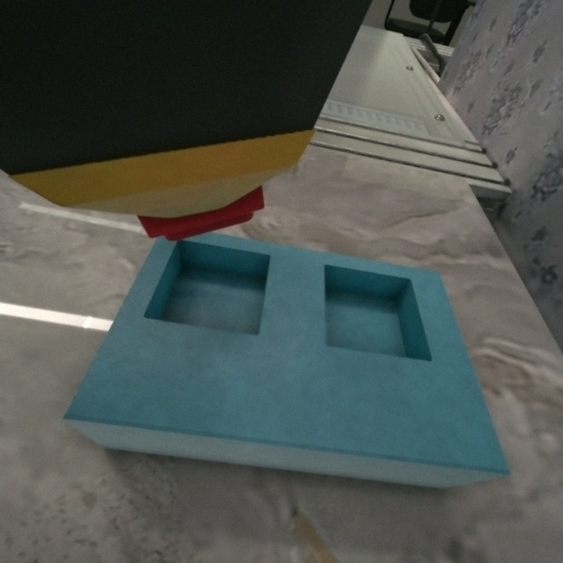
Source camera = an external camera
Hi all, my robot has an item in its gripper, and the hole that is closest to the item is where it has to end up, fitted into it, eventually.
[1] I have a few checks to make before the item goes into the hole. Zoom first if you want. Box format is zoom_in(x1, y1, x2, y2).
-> zoom_in(40, 120, 280, 360)
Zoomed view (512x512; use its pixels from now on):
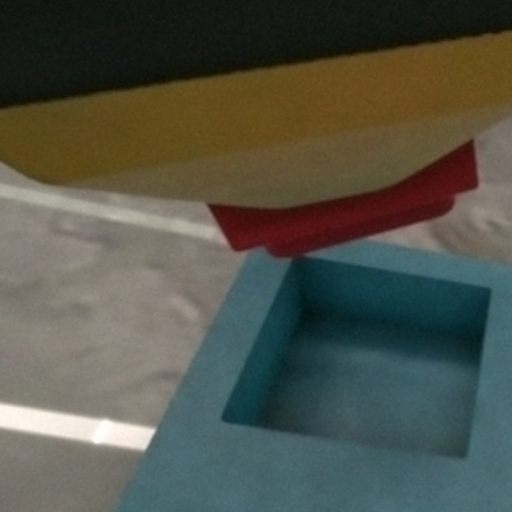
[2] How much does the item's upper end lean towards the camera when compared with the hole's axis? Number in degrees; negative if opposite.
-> 2
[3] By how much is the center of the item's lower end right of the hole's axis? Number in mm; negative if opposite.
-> -3
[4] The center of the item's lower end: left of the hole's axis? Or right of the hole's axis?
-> Left
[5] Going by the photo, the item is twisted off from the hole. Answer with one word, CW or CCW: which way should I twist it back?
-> CW
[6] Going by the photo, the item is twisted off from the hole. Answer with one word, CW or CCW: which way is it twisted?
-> CCW
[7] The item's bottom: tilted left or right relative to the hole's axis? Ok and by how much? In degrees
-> Right, 12°
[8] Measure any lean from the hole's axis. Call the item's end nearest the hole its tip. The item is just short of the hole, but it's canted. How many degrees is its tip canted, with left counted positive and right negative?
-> -12°
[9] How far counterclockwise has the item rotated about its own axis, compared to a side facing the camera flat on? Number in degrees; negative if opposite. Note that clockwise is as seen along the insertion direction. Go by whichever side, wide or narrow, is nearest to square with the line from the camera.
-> 0
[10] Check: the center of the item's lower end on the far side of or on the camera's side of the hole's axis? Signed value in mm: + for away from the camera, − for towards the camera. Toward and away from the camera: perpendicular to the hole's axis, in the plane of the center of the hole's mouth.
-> 14
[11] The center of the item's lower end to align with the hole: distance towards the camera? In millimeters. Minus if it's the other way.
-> 14
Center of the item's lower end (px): (349, 179)
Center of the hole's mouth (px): (372, 346)
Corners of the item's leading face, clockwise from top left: (248, 147), (414, 107), (462, 213), (267, 266)
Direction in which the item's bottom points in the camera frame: [0.04, 0.58, 0.81]
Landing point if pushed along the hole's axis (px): (353, 285)
